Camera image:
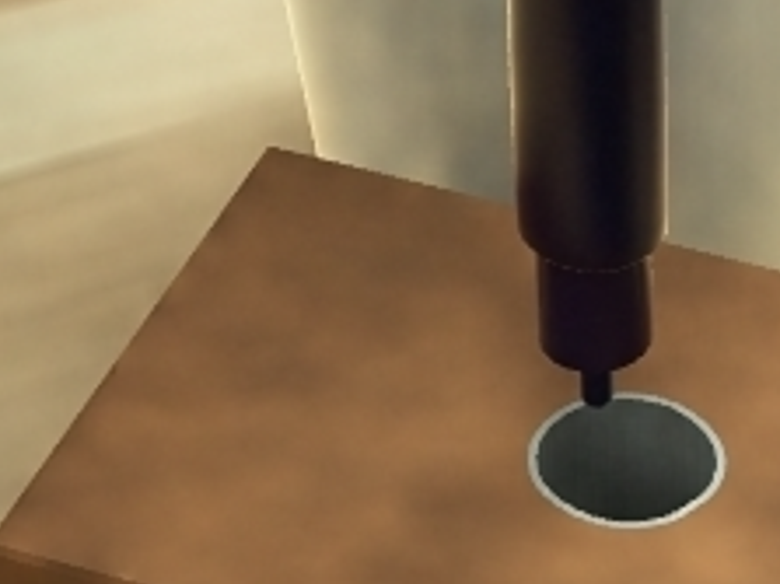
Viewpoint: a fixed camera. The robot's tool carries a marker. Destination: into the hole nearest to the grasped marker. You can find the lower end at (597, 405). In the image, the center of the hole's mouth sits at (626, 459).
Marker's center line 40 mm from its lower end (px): (583, 13)
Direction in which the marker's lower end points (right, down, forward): [0.01, 0.78, 0.62]
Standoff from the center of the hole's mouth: 1.3 mm
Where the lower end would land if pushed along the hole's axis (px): (597, 417)
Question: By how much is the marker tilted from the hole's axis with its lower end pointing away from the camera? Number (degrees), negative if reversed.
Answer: -1
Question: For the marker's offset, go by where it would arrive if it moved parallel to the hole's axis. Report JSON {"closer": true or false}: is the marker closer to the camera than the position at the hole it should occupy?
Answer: {"closer": false}
